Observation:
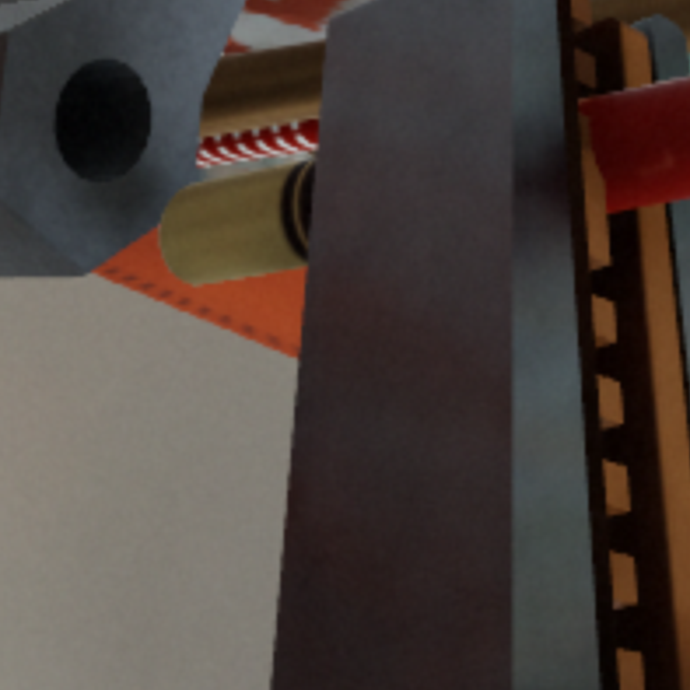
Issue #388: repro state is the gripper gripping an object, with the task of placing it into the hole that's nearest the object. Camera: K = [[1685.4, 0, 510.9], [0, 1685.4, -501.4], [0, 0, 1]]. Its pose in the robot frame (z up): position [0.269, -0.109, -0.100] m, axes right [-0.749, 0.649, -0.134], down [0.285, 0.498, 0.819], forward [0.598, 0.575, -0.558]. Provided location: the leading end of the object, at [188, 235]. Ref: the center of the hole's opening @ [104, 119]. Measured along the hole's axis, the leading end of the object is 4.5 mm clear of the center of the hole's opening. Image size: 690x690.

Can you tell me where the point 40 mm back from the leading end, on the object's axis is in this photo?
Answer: [652, 143]
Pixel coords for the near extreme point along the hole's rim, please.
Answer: [53, 121]
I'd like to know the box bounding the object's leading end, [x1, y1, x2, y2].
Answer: [152, 185, 224, 287]
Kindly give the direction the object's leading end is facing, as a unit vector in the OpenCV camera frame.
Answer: [-0.78, 0.36, 0.52]
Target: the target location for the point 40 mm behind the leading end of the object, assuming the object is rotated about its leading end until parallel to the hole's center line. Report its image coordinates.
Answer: [638, 219]
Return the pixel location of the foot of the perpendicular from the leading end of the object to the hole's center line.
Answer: [142, 115]
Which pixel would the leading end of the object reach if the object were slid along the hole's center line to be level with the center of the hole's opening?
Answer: [149, 237]
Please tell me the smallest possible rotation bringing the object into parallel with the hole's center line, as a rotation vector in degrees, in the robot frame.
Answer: [0, 6, 1]
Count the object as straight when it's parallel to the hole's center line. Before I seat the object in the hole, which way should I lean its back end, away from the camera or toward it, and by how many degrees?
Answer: Toward the camera, by 3 degrees.
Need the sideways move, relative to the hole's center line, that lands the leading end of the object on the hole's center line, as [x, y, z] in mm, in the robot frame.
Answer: [0.0, -6.4, -6.5]
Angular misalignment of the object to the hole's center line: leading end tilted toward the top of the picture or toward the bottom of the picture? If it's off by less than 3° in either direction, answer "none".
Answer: down
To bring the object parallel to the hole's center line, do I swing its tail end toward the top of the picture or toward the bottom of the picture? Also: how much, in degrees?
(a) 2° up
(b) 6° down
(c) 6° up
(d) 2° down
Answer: b
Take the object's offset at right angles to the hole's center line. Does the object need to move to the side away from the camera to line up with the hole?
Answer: No
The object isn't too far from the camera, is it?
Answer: Yes, it is.
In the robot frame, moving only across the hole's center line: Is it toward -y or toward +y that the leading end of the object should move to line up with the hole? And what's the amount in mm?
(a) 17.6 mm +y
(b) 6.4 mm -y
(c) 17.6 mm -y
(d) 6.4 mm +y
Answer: b
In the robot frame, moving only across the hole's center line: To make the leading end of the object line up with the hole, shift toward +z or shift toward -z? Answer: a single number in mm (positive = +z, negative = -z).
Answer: -6.5
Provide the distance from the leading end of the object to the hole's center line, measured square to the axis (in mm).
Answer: 9.1 mm
